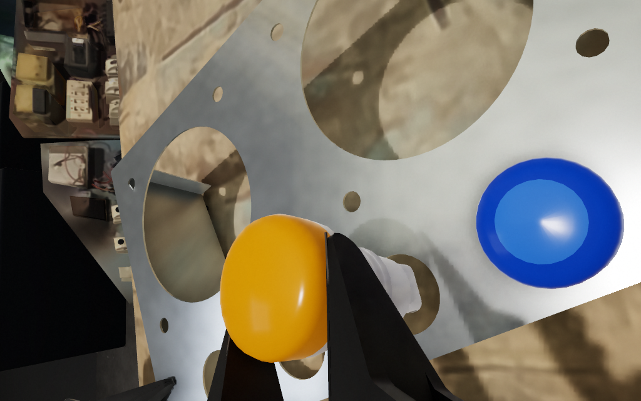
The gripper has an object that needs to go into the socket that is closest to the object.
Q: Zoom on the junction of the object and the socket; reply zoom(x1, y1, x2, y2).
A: zoom(250, 171, 480, 401)
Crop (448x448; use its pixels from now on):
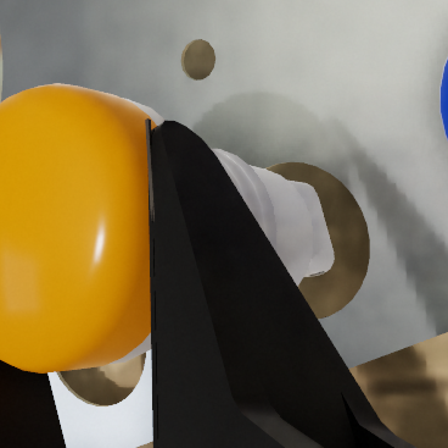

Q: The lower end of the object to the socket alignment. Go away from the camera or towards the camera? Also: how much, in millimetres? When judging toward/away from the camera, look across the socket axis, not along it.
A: towards, 0.2 mm

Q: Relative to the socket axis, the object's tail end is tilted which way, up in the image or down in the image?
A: up

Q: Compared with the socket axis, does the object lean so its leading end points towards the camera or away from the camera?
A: towards

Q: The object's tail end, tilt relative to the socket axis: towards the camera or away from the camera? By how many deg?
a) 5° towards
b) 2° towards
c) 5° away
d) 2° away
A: d

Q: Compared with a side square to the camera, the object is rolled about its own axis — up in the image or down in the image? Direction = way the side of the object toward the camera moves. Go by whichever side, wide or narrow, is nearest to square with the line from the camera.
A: up

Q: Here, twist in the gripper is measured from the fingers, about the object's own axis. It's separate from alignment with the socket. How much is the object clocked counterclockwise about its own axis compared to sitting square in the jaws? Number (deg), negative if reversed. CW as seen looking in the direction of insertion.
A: -11
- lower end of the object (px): (287, 238)
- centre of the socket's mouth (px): (295, 240)
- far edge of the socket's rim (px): (230, 254)
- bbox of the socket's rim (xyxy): [229, 162, 370, 320]
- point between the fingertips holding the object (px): (64, 198)
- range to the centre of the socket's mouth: 12.0 cm
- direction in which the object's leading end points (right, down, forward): [0.65, 0.19, 0.74]
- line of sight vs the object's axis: 31°
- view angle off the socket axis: 27°
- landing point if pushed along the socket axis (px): (293, 237)
